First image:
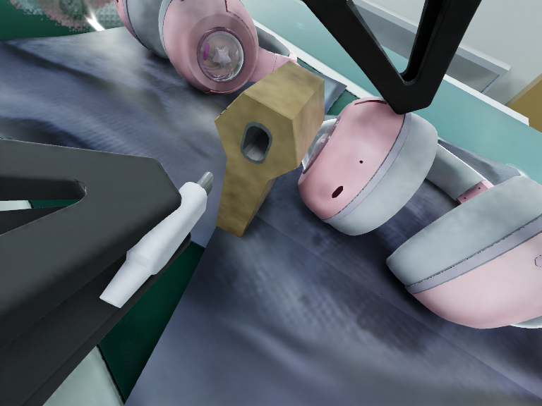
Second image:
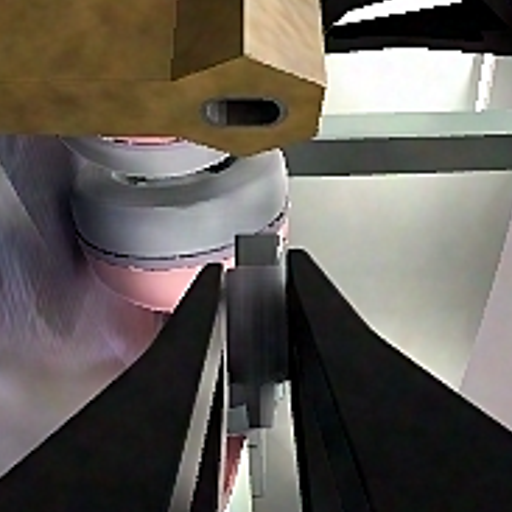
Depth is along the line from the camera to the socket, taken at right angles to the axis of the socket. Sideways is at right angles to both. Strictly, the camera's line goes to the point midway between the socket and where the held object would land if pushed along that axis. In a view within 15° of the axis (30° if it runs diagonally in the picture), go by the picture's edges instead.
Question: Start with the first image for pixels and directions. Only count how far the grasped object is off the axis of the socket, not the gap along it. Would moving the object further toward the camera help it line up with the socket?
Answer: No
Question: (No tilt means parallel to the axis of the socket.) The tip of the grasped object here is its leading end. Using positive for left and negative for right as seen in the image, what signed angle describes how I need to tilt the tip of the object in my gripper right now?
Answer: -4°
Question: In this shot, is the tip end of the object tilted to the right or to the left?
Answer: It's tilted to the left.
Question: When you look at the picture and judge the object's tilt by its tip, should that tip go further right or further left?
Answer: The tip should go further right.
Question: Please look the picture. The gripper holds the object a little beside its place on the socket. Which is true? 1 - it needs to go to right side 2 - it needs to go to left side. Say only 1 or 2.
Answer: 1
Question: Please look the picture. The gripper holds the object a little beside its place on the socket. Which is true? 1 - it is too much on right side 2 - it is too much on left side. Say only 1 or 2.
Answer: 2
